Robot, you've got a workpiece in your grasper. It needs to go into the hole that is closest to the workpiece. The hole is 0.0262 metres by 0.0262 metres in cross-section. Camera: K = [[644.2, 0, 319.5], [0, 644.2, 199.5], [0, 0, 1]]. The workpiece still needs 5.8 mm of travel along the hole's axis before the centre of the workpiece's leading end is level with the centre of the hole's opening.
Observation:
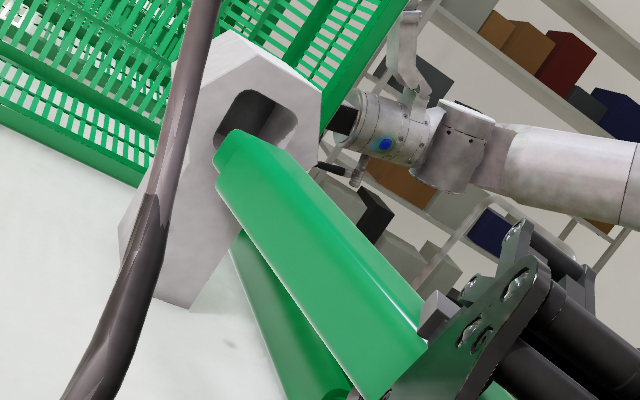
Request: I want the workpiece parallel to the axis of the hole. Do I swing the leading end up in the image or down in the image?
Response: Down
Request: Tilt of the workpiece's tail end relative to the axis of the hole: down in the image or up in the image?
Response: Down
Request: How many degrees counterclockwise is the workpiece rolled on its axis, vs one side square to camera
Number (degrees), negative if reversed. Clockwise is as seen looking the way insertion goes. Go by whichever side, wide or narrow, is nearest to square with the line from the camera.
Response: +22
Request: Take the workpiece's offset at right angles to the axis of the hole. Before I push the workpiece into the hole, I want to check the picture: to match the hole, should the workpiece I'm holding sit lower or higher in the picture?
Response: higher
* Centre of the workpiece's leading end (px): (237, 152)
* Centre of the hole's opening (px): (256, 131)
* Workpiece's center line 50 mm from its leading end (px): (304, 234)
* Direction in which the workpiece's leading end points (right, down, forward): [-0.49, -0.55, 0.68]
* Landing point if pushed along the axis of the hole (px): (234, 146)
